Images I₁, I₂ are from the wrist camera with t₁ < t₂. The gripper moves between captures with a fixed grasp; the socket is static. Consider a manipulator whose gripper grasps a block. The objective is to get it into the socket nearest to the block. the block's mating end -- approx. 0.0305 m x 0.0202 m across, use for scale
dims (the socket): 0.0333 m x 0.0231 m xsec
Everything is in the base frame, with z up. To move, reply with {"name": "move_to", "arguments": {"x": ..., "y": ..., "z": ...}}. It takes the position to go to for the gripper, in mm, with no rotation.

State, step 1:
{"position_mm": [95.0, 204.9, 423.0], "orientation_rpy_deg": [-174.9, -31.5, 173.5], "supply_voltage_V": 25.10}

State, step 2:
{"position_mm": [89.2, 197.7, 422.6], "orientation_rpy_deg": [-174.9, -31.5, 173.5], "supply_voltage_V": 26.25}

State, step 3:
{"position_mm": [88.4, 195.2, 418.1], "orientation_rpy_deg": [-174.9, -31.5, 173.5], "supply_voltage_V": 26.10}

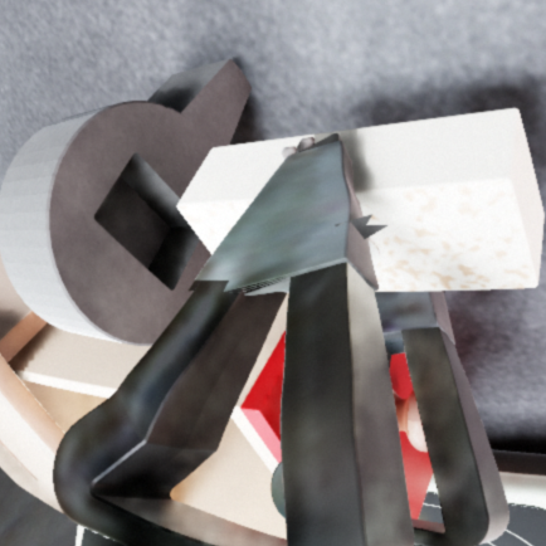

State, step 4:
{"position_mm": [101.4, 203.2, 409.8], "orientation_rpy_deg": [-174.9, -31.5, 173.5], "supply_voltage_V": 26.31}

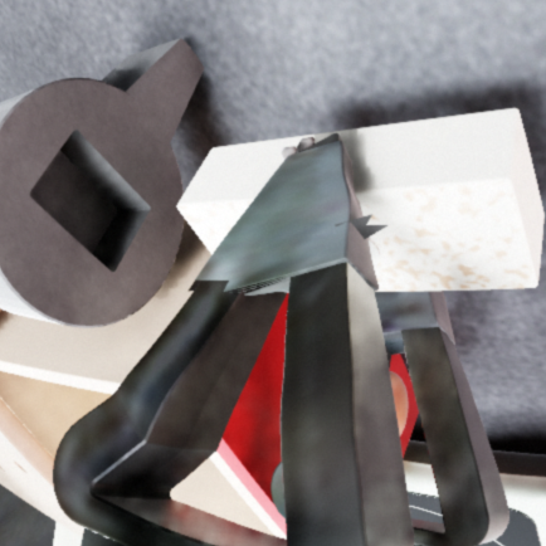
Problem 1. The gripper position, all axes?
[101.4, 203.2, 409.8]
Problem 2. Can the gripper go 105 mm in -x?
{"name": "move_to", "arguments": {"x": -3.6, "y": 203.2, "z": 409.8}}
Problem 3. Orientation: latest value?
[-174.9, -31.5, 173.5]
